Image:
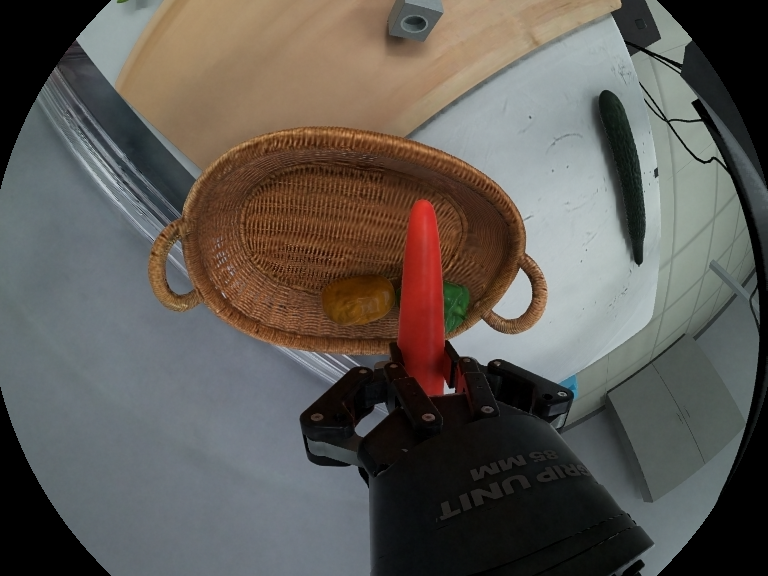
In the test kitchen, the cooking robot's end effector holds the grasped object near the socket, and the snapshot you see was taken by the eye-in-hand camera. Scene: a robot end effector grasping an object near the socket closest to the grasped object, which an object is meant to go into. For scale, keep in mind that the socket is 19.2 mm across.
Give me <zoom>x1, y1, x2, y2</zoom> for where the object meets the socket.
<zoom>190, 0, 610, 420</zoom>
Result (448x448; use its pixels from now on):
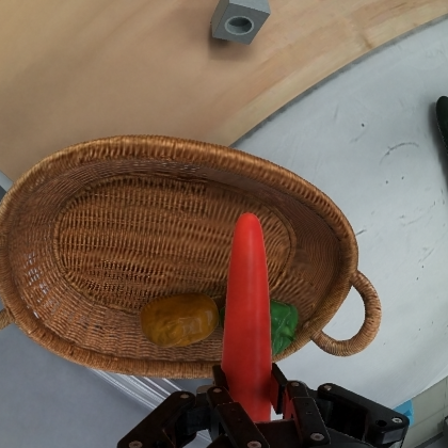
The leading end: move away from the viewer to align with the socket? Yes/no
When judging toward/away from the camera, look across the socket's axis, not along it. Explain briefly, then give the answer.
Leading end at (248,212), socket at (239,25)
Gap along the axis ≈ 160.3 mm
Pushed straight in, it lands at (234,30)
Its miss has a component of 4.7 px away from the viewer
Scale that way ≈ 0.84 px/mm
Offset = 4.7 / 0.84 = 5.6 mm
=> No
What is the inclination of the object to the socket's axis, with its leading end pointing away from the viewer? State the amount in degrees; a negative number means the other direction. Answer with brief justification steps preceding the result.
If it were straight, the object would be seen about 77° from end-on
It's seen about 86° from end-on
Its back end leans 86 - 77 = 9° away from the viewer, so its leading end points toward the viewer
=> -9
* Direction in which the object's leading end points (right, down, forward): [-0.04, -0.97, -0.25]
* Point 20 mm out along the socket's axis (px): (241,40)
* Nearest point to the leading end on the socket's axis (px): (255,210)
